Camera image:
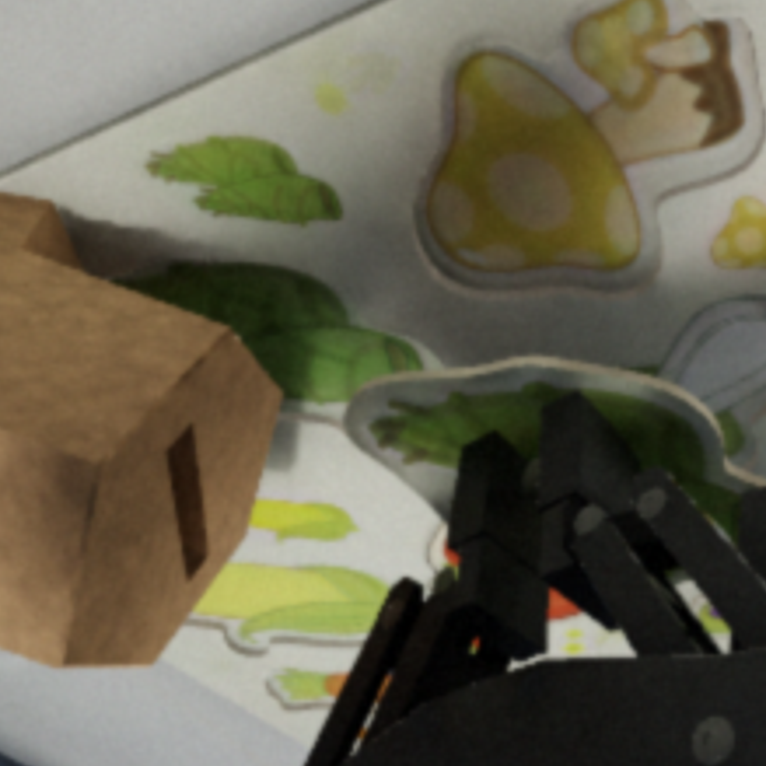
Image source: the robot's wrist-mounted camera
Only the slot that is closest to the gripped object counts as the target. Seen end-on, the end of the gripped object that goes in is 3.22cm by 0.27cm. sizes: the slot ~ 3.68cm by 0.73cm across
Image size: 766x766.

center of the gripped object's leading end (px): (345, 410)
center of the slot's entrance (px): (190, 508)
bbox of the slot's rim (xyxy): [165, 421, 209, 584]
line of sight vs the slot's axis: 68°
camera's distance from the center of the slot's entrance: 16.0 cm
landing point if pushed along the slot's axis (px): (236, 370)
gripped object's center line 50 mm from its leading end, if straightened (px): (621, 512)
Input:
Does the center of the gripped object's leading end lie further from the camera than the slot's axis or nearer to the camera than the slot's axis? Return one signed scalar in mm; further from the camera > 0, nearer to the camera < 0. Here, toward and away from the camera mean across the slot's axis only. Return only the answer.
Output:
-5
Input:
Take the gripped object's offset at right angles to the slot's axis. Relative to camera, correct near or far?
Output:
Far
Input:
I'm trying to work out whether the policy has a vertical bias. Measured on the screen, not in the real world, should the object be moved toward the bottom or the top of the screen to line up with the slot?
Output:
Bottom
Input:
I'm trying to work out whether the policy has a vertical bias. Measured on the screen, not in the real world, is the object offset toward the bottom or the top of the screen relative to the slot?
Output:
Top
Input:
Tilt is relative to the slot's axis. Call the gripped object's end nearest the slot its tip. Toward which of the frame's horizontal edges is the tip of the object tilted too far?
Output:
Toward the bottom edge
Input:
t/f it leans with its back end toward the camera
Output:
false
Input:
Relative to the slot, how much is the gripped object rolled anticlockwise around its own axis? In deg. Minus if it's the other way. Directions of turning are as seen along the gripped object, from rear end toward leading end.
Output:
-9
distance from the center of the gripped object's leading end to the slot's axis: 25 mm
